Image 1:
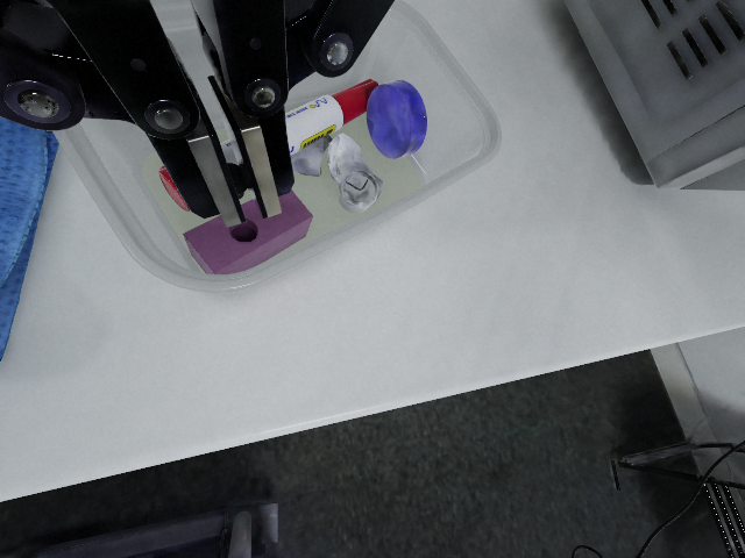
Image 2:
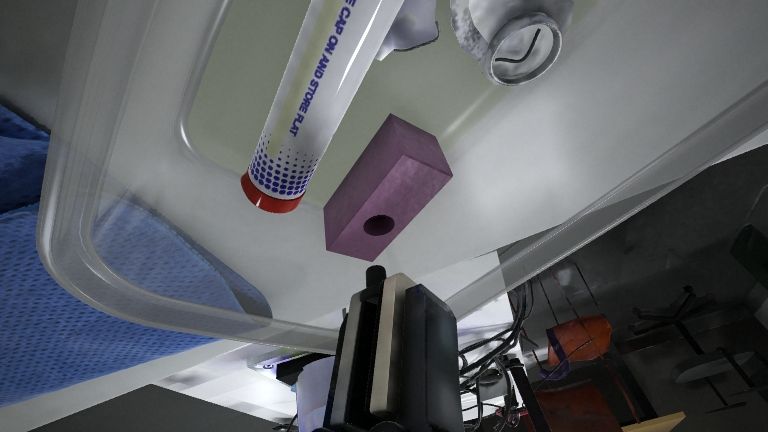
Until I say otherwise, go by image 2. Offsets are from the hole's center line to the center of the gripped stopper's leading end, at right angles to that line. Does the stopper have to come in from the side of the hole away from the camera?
No
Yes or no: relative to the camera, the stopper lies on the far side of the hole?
No
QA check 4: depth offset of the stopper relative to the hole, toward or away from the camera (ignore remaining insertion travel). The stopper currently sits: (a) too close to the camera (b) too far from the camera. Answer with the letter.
a
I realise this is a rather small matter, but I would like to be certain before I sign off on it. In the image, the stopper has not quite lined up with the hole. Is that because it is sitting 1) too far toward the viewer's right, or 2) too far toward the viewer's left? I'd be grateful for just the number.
2
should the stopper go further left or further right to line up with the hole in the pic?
further right
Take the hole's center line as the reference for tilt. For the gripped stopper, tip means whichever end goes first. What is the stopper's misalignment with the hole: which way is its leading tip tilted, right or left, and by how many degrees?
Right, 4.0 degrees
